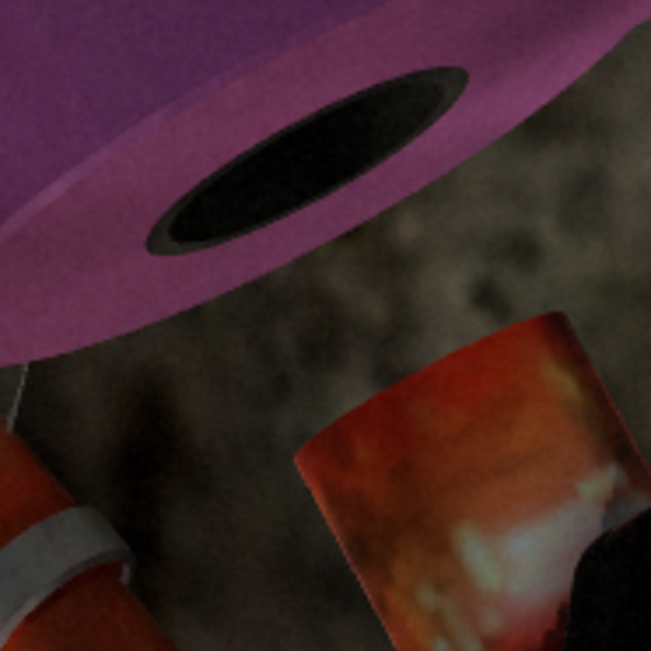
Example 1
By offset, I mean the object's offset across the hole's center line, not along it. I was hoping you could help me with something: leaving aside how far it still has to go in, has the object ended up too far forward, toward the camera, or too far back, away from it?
forward
